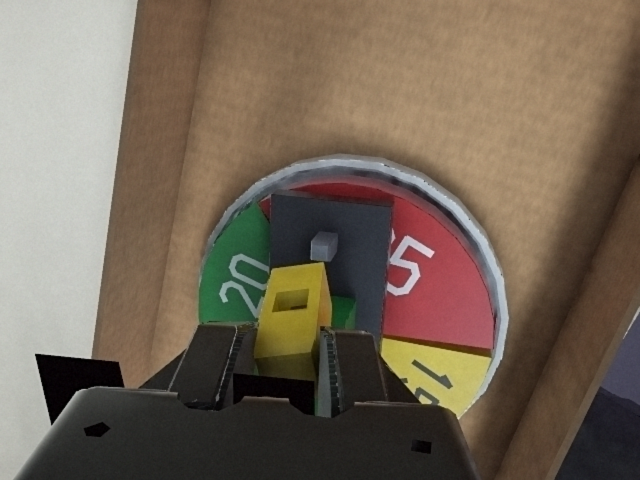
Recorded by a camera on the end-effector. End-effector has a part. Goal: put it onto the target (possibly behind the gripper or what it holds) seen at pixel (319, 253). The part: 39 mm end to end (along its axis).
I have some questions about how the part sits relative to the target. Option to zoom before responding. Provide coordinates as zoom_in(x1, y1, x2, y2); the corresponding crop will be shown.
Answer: zoom_in(240, 200, 400, 360)
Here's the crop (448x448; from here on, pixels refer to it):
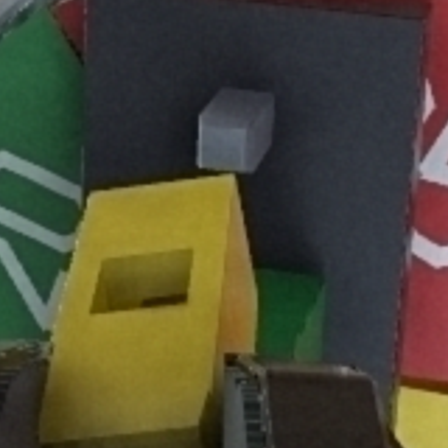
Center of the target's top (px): (222, 149)
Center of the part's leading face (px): (174, 246)
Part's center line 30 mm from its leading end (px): (145, 430)
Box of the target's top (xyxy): [196, 121, 249, 176]
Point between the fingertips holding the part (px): (137, 376)
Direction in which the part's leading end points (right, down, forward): [0.05, -0.42, 0.91]
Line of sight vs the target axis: 23°
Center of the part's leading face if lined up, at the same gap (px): (159, 236)
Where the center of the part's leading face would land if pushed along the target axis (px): (236, 157)
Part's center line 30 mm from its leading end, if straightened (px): (78, 385)

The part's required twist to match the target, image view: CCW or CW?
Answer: CW

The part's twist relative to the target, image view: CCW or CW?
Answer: CCW

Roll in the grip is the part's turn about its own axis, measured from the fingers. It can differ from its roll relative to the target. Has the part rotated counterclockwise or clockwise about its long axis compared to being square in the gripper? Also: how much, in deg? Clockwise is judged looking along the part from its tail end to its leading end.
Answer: Counterclockwise, 13°

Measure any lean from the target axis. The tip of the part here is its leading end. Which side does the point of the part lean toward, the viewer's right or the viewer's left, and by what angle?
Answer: The viewer's left, 10°

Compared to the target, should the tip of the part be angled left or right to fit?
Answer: Right.

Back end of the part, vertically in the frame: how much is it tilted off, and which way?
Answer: 7°, down

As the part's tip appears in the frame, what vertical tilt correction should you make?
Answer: Tip tilted down

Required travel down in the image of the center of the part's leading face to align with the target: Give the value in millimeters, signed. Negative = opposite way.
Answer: -1
